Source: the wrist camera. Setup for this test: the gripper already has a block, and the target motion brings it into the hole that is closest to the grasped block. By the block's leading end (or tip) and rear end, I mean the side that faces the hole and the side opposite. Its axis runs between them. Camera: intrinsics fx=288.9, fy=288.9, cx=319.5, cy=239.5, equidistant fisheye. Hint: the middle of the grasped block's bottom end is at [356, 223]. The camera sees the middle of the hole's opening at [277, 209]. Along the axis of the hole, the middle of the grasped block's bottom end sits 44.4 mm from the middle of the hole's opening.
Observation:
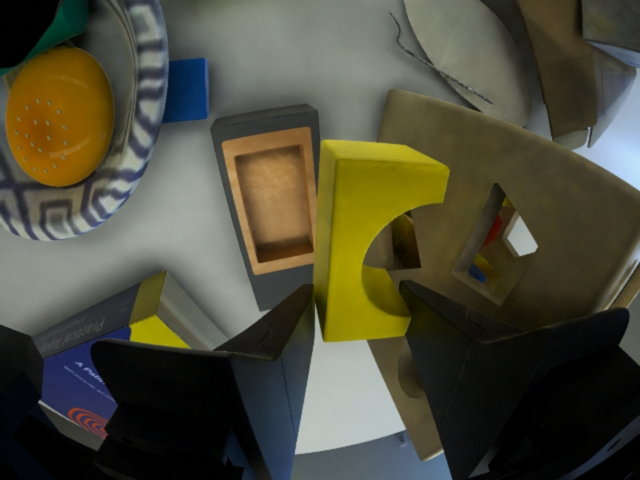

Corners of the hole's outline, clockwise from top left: [232, 156], [303, 143], [314, 252], [258, 263]
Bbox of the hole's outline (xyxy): [232, 143, 314, 263]
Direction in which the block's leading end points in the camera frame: [-0.12, -0.49, 0.86]
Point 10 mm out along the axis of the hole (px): [280, 219]
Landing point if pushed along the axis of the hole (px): [325, 177]
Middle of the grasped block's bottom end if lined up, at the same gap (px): [291, 264]

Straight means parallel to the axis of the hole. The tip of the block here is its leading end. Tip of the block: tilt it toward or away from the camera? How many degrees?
Toward, 7.3°

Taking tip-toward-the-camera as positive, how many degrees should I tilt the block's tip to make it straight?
7.3 degrees

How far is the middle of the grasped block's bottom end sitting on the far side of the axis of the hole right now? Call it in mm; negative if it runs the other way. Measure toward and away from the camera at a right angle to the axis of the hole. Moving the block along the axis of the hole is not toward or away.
-5.4

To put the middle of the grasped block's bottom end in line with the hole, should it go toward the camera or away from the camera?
Away

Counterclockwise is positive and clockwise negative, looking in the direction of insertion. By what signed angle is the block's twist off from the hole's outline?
-8.4°

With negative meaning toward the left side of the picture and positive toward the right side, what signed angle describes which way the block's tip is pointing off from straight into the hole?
+4.8°
